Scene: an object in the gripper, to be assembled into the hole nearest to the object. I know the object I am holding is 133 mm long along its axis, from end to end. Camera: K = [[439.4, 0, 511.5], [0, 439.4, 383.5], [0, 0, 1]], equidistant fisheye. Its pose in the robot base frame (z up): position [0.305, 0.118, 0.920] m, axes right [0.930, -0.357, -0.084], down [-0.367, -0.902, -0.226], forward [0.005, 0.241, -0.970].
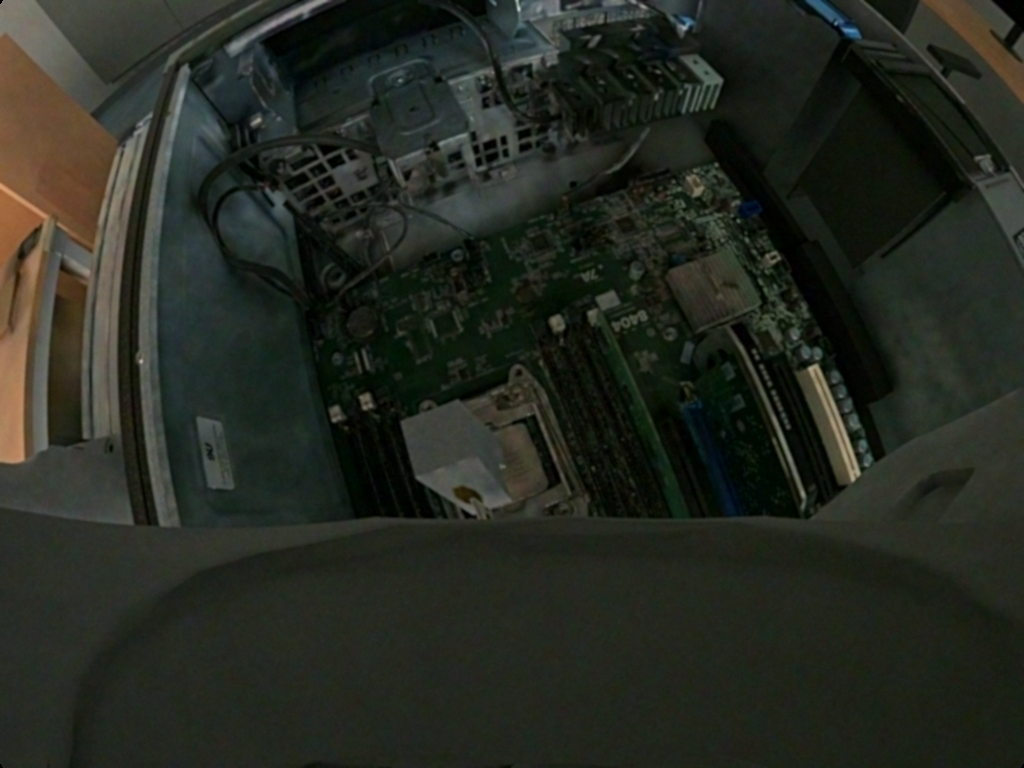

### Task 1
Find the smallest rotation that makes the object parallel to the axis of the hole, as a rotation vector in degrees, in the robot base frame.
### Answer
[-1, -1, -5]

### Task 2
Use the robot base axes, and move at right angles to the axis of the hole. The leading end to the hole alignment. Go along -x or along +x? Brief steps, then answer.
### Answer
Move right ≈ -3.0 mm, along [0.99, -0.03, -0.17]
Move farther from the camera ≈ 12.8 mm, along [-0.17, -0.19, -0.97]
x: -3.0 × 0.99 + 12.8 × -0.17 = -5.1 mm
Final answer: -x

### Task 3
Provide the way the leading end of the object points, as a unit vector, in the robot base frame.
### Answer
[-0.10, 0.98, -0.17]

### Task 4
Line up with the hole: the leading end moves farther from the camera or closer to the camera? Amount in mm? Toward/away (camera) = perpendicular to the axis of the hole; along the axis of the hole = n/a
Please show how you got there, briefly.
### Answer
Leading end at (481, 504), hole at (469, 496)
Gap along the axis ≈ 7.0 mm
Pushed straight in, it lands at (474, 486)
Its miss has a component of 8.5 px closer to the camera
Scale that way ≈ 0.67 px/mm
Offset = 8.5 / 0.67 = 12.7 mm
Final answer: 12.7 mm farther

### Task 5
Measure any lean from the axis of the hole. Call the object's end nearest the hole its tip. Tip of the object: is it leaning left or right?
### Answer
Left.

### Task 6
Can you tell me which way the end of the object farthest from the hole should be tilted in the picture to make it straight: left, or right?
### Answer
Left

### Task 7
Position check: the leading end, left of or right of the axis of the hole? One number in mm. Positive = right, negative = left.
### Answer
3.0
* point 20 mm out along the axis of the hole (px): (486, 547)
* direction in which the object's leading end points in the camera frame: [-0.42, -0.81, 0.40]
